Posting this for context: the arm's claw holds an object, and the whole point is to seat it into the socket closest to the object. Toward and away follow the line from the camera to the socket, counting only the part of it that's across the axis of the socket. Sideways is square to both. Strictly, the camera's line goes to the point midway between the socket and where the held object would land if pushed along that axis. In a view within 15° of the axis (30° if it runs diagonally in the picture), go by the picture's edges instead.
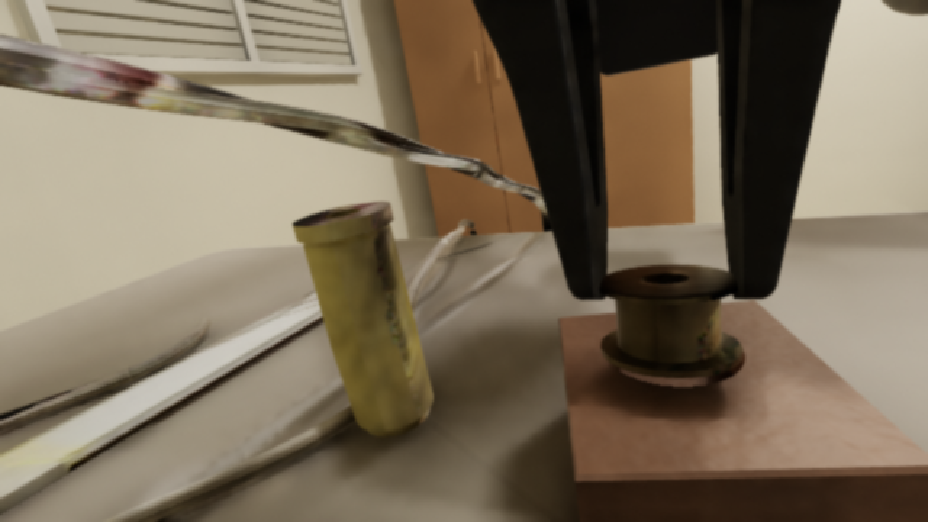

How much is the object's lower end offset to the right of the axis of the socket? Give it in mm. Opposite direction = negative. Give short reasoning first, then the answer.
Leading end at [668, 349], socket at [671, 350]
Gap along the axis ≈ 5.3 mm
Pushed straight in, it lands at [669, 378]
Its miss has a component of 3.5 px left
Scale that way ≈ 6.43 px/mm
Offset = 3.5 / 6.43 = 0.5 mm
=> -0.5

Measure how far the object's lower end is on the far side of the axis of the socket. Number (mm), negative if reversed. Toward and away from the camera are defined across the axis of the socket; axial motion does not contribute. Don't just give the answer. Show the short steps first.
Leading end at [668, 349], socket at [671, 350]
Gap along the axis ≈ 5.3 mm
Pushed straight in, it lands at [669, 378]
Its miss has a component of 28.4 px to the near side
Scale that way ≈ 3.1 px/mm
Offset = 28.4 / 3.1 = 9.2 mm
=> -9.2

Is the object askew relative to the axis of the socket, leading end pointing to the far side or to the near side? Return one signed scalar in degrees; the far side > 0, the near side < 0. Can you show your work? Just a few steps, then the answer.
If it were straight, the object would be seen about 60° from end-on
It's seen about 68° from end-on
Its tail end leans 68 - 60 = 8° to the far side, so its leading end points to the near side
=> -8

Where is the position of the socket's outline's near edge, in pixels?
[673, 386]

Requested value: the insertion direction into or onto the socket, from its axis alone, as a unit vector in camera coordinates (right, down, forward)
[0.17, 0.94, 0.29]

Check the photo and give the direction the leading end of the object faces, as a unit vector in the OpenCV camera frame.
[0.12, 0.98, 0.18]

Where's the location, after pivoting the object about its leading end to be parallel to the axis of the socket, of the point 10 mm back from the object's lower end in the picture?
[665, 291]
